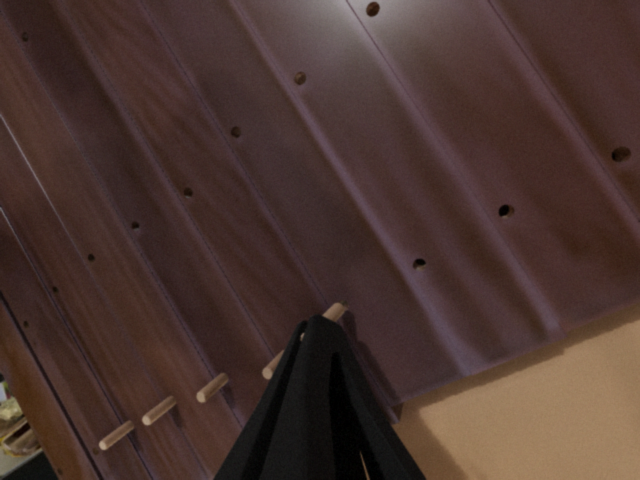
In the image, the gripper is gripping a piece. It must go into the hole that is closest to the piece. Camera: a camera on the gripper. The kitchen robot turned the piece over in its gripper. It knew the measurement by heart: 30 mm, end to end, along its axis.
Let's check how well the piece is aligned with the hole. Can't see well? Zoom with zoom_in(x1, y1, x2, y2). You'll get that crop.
zoom_in(290, 250, 390, 350)
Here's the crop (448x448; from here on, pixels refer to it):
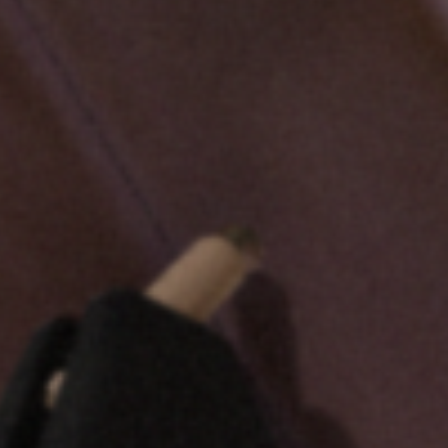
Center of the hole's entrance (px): [237, 249]
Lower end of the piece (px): [220, 260]
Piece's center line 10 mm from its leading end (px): [177, 304]
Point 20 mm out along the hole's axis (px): [178, 317]
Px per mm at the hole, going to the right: 9.6
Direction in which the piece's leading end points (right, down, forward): [0.44, -0.23, 0.87]
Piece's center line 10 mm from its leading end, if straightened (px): [190, 295]
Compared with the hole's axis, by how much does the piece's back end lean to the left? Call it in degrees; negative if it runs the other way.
7
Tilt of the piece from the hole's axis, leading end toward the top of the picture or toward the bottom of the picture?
Up
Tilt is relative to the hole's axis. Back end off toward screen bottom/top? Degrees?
Toward screen bottom, 6°
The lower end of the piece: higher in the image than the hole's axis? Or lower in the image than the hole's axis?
Higher
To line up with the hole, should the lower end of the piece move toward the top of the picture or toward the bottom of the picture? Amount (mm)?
Down, 1.5 mm
